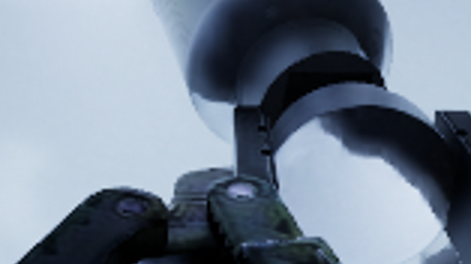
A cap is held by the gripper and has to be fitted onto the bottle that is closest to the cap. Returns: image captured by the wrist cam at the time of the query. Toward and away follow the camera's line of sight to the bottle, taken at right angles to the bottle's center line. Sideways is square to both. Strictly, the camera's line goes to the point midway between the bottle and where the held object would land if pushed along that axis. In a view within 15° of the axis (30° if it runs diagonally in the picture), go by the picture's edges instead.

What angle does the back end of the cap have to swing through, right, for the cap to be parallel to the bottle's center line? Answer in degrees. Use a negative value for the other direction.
6

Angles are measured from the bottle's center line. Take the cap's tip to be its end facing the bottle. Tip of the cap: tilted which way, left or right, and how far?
6° to the right

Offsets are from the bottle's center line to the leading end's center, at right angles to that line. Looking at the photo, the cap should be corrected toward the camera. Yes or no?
Yes
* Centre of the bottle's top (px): [322, 111]
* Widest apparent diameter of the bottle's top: 138 px
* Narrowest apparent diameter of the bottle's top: 108 px
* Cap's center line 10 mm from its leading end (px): [354, 179]
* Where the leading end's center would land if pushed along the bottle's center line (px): [324, 125]
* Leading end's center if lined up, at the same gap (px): [345, 144]
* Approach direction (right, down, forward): [-0.17, -0.50, 0.85]

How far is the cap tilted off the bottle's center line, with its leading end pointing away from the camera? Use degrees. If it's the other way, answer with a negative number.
14
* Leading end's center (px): [346, 158]
